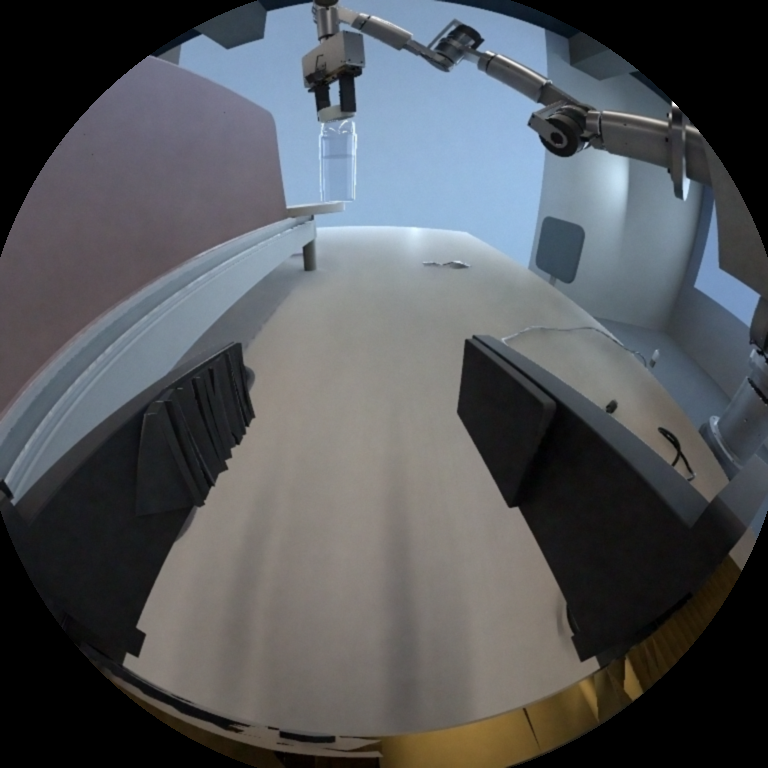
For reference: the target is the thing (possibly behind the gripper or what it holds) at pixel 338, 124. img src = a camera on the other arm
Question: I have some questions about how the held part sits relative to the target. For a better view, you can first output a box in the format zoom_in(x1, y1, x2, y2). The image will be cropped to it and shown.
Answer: zoom_in(290, 60, 390, 160)
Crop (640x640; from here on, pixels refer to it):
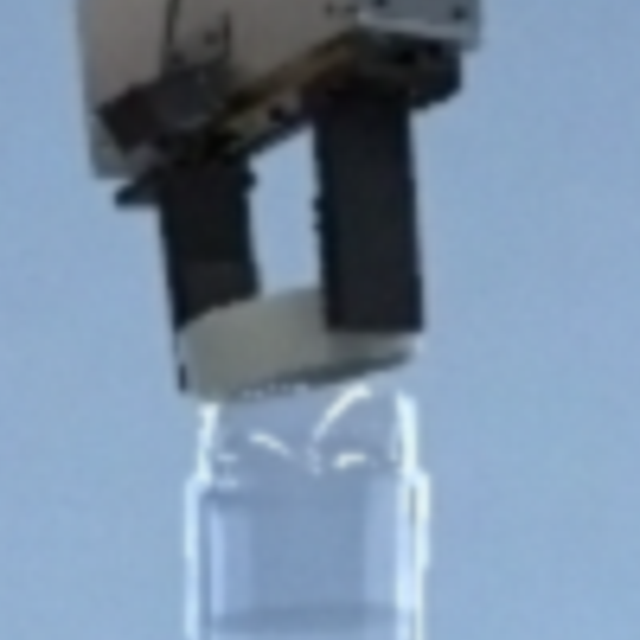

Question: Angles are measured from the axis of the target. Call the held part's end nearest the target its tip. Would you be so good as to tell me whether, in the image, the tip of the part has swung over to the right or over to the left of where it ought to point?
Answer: It has swung 13° over to the right.

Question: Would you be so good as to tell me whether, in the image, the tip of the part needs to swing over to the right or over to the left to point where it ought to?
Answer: It needs to swing 13° over to the left.

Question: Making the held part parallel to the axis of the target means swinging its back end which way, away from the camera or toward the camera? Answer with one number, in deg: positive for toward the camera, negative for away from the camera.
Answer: -9

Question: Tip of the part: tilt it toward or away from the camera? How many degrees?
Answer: Toward, 9°

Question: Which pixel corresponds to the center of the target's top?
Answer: [309, 411]

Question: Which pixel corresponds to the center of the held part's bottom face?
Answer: [308, 379]

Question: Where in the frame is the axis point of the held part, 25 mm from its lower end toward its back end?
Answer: [291, 310]

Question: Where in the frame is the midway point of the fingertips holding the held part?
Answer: [296, 358]

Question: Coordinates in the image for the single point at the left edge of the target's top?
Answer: [199, 416]

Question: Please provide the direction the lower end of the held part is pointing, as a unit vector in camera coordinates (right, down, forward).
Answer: [0.17, 0.64, 0.75]

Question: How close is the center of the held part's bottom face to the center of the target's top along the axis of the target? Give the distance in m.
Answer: 0.0115 m

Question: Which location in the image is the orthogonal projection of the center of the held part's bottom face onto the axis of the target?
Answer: [309, 378]

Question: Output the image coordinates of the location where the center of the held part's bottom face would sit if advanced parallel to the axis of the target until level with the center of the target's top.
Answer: [307, 412]

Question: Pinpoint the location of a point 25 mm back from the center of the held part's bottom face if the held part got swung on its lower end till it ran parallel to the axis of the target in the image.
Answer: [309, 311]
